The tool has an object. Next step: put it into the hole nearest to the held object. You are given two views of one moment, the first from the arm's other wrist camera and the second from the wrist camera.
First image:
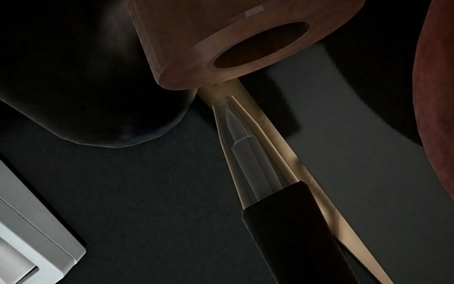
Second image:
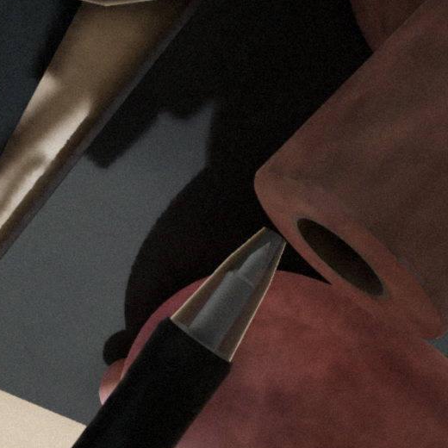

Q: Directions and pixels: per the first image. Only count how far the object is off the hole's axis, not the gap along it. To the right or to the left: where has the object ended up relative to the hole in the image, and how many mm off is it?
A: To the left, 8.7 mm
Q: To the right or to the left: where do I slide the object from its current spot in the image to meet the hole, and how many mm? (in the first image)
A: To the right, 8.7 mm
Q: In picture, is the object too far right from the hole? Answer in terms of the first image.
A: No
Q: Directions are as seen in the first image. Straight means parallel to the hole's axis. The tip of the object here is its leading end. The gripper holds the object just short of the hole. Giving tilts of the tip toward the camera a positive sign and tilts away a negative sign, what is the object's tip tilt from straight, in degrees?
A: -6°
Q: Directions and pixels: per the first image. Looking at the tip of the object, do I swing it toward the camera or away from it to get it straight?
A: Toward
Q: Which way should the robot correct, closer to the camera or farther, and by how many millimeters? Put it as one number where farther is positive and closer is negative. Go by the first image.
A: -4.0 mm
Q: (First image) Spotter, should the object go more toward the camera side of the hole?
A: Yes
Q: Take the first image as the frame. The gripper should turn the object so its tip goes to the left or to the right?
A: So the tip goes to the right.
